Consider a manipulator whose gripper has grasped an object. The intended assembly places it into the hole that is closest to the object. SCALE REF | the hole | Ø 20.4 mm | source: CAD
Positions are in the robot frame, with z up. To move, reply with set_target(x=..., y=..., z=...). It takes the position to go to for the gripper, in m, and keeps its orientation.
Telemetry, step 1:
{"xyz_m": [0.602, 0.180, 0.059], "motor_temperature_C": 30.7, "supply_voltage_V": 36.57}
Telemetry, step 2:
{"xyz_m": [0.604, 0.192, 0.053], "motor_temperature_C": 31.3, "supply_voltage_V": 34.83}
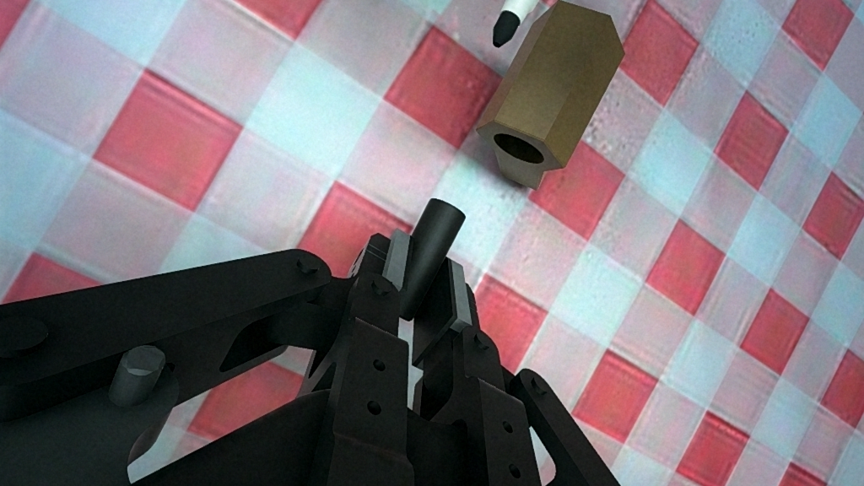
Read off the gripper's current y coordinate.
0.192
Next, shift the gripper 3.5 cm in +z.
set_target(x=0.604, y=0.192, z=0.088)
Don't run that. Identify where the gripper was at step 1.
[0.602, 0.180, 0.059]
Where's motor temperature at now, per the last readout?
31.3 C
